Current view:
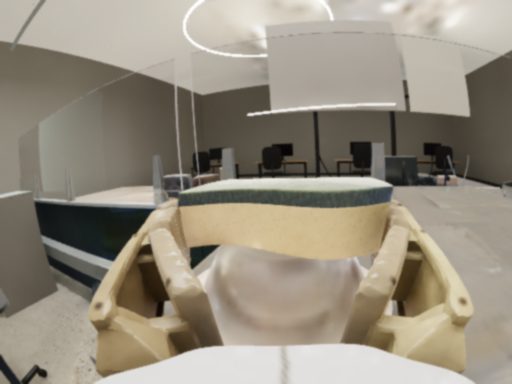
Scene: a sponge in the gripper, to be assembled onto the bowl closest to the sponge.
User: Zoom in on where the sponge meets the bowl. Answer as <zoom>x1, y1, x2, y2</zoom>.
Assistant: <zoom>120, 90, 390, 360</zoom>
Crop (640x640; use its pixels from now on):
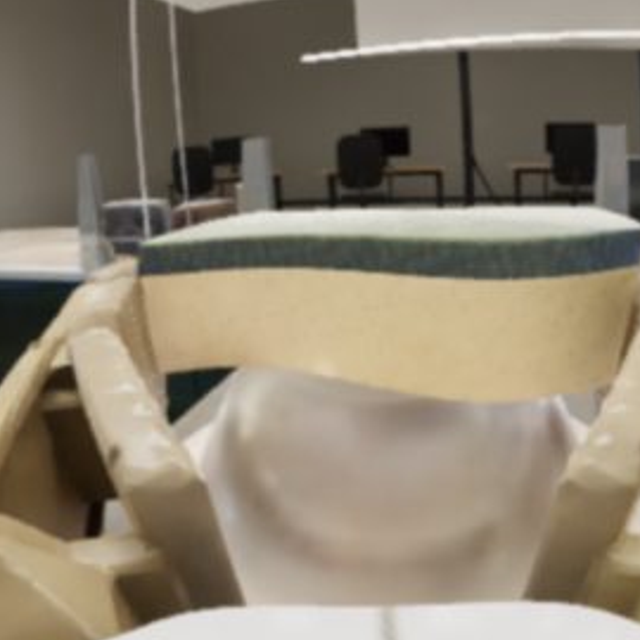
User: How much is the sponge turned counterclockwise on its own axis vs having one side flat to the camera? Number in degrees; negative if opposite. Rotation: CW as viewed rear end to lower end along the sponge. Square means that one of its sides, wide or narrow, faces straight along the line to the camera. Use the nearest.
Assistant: -14.9
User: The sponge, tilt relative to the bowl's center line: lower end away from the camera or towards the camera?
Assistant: towards
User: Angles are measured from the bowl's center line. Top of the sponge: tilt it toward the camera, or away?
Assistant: Toward
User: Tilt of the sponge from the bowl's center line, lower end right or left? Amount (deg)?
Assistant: right, 0.4°
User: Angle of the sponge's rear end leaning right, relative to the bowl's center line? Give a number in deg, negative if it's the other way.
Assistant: -0.4
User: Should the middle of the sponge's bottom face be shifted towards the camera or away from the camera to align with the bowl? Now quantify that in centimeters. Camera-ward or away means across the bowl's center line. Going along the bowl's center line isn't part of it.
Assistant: away, 0.9 cm
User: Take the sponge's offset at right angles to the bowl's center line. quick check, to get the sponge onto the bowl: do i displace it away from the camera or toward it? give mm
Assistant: away from the camera, 9 mm
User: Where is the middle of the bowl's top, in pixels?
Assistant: (389, 349)
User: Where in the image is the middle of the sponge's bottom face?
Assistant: (388, 340)
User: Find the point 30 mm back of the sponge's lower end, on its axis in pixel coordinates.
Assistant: (383, 221)
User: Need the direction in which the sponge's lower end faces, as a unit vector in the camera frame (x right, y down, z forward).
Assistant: [0.06, 0.99, 0.12]
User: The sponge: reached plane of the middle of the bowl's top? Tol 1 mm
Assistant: no
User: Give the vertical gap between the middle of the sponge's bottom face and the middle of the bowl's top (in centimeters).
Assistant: 0.6 cm
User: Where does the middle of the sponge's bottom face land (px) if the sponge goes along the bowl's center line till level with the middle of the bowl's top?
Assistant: (388, 361)
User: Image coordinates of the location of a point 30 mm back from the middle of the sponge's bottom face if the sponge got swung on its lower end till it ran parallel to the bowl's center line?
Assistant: (384, 221)
